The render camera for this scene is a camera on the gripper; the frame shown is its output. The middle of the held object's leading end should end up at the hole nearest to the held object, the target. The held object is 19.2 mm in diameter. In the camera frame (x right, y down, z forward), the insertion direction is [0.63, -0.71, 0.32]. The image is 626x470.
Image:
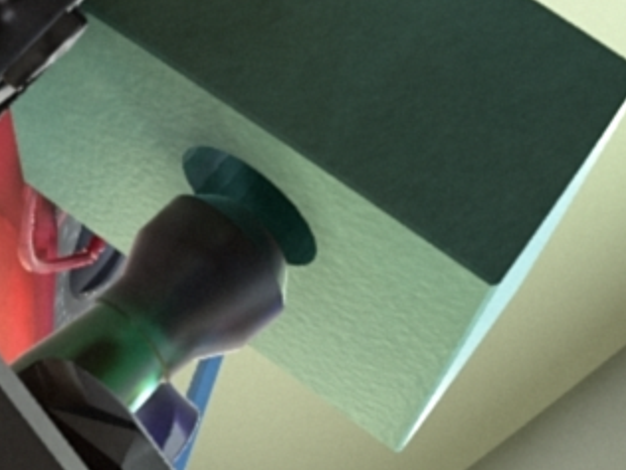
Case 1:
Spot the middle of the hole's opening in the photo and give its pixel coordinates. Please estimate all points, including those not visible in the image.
(248, 207)
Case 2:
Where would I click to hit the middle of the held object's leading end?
(247, 239)
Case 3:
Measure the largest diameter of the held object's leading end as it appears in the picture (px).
129 px
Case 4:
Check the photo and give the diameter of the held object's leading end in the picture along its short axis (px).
48 px
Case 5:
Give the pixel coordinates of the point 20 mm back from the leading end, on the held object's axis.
(128, 342)
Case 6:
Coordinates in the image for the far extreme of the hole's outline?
(228, 231)
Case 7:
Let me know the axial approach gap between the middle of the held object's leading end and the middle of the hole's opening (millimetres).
3 mm
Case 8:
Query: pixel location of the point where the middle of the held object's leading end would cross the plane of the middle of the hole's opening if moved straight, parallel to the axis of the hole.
(263, 220)
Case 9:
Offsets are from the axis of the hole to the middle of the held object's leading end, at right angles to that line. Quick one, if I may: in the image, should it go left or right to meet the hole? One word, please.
left
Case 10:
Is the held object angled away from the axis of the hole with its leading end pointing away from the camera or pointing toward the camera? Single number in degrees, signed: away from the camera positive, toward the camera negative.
0
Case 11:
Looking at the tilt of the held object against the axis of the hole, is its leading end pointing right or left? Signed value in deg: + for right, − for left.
8
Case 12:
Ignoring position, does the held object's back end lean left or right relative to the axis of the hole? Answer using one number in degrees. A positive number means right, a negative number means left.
-8
